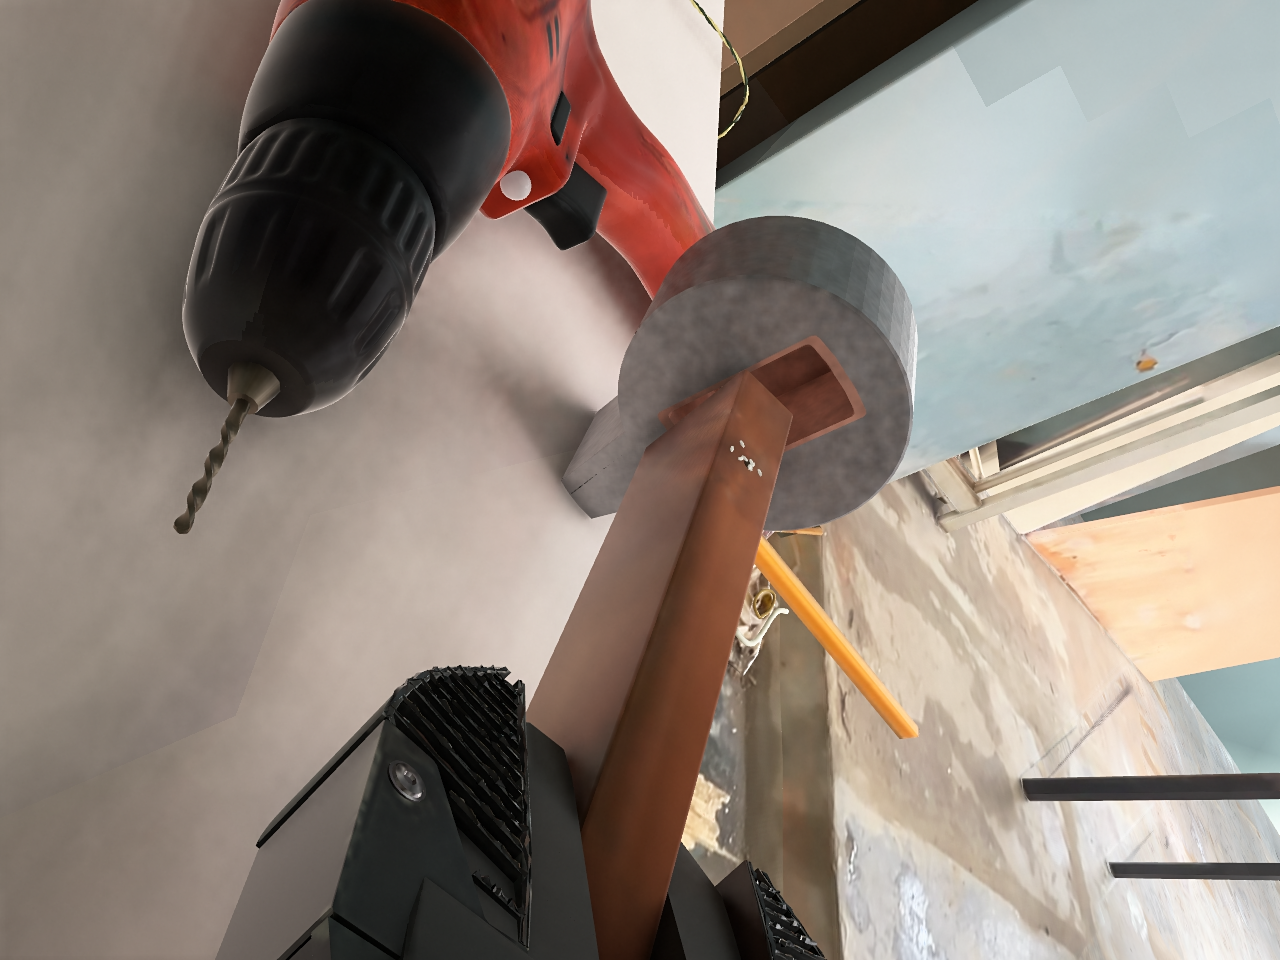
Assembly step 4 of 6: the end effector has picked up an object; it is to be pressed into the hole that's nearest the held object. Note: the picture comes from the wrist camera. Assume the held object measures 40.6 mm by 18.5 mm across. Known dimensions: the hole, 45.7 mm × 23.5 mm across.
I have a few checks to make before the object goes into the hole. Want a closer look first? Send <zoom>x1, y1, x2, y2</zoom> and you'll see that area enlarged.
<zoom>300, 130, 1000, 830</zoom>
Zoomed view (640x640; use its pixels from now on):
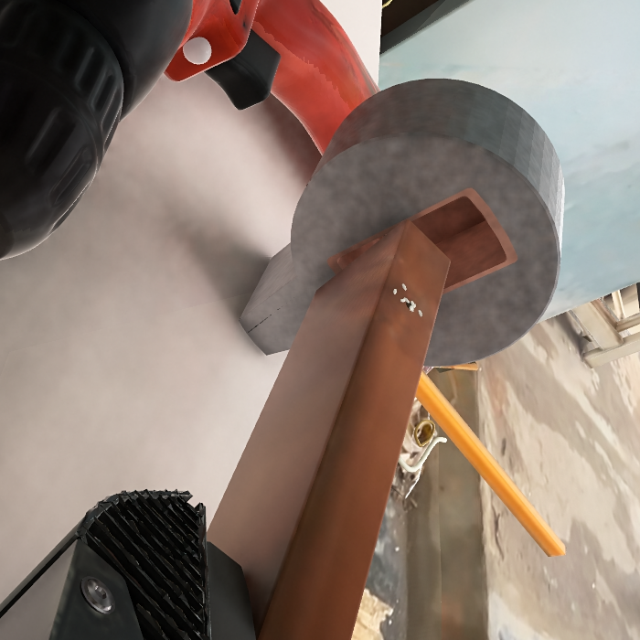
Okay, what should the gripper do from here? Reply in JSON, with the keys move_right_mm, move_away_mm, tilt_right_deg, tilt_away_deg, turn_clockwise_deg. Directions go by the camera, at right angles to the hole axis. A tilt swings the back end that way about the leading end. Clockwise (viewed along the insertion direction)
{"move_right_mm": 9.4, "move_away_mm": -8.7, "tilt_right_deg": 1, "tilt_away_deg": -1, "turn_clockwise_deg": 12}
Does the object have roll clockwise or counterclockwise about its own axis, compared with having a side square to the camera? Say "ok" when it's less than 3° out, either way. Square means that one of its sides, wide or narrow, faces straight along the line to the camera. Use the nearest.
Clockwise
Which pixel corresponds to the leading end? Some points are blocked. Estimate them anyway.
x=381, y=277
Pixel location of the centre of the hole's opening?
x=420, y=259
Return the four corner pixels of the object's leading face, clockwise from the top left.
x=314, y=292, x=407, y=217, x=452, y=261, x=357, y=331
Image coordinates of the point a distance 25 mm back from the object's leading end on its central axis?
x=363, y=326
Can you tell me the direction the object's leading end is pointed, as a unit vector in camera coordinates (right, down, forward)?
[0.25, -0.57, 0.79]
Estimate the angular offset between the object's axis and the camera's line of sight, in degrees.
34°
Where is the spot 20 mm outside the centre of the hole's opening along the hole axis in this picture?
x=410, y=296
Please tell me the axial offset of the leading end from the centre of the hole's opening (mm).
2 mm
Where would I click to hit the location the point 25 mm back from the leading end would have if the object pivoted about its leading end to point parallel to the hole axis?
x=364, y=325
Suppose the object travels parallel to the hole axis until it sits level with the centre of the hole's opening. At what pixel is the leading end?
x=382, y=273
